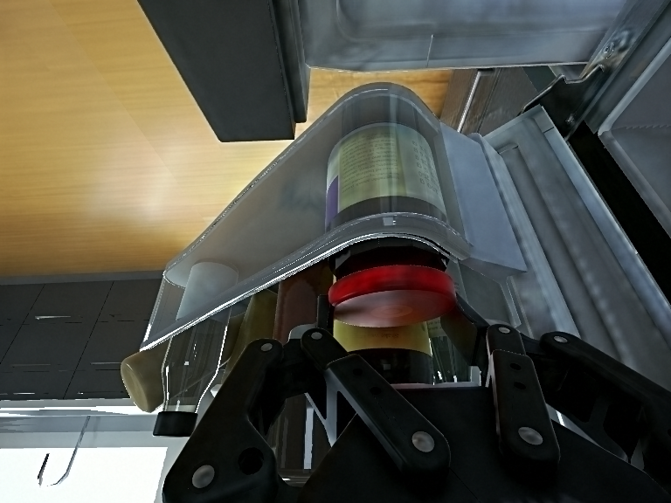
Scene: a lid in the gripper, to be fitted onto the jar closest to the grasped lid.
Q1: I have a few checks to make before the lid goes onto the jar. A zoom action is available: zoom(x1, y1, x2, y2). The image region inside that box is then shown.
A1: zoom(290, 150, 480, 340)
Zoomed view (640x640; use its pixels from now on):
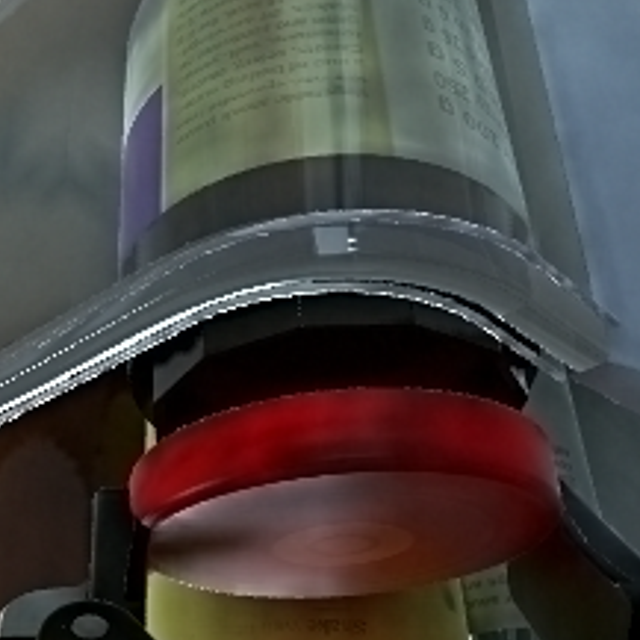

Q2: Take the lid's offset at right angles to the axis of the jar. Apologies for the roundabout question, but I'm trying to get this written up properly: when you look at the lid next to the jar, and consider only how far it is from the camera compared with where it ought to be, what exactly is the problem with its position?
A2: It's too far from the camera

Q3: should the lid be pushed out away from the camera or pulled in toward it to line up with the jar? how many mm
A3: pulled in toward the camera, 5 mm

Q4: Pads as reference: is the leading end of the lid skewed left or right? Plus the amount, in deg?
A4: 1° right

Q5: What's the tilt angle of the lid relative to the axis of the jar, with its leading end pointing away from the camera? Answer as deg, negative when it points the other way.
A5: -3

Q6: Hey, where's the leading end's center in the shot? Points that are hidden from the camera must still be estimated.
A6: [334, 476]

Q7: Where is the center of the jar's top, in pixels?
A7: [334, 425]

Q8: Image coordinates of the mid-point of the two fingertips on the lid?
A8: [317, 525]

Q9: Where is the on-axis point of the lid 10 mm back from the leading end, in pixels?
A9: [341, 539]

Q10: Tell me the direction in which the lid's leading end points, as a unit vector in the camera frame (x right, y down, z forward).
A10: [-0.02, -0.88, 0.48]

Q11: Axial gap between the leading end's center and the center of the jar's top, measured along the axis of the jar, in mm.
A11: 6 mm

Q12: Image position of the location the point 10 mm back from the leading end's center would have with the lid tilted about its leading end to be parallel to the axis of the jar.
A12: [340, 537]

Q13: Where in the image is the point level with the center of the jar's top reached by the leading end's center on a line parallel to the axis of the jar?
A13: [330, 439]

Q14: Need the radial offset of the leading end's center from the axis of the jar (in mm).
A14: 5
